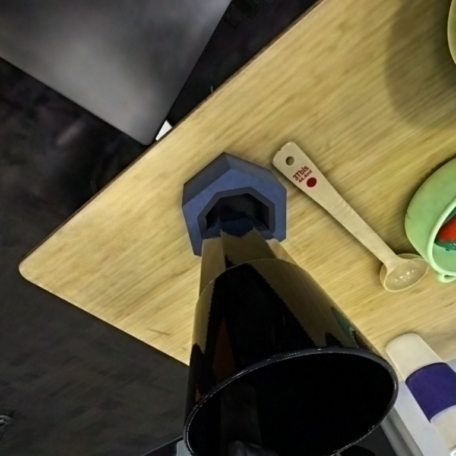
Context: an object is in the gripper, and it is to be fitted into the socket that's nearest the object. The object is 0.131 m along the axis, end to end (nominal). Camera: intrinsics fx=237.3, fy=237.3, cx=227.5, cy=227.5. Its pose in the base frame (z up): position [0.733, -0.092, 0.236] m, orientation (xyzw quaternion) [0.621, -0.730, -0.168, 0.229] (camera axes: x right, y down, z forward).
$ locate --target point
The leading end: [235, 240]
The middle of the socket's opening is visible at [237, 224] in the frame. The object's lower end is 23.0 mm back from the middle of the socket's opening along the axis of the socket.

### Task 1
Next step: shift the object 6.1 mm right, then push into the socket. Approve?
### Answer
No. Tilt the object's tail end 6 deg farther from the camera, pivoting on its leading end. Then make that move, and guide it straight in.
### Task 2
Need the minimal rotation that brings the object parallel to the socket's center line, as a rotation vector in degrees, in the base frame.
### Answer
[-1, -6, 0]
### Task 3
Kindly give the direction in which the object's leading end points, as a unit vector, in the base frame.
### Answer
[-0.10, 0.02, -0.99]
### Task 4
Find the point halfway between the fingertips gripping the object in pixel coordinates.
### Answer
[227, 388]
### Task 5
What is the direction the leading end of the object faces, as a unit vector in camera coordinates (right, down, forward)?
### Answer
[-0.13, -0.44, 0.89]
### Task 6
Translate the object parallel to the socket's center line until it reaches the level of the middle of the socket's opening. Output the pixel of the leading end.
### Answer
[231, 226]
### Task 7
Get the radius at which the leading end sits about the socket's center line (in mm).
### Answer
6.1
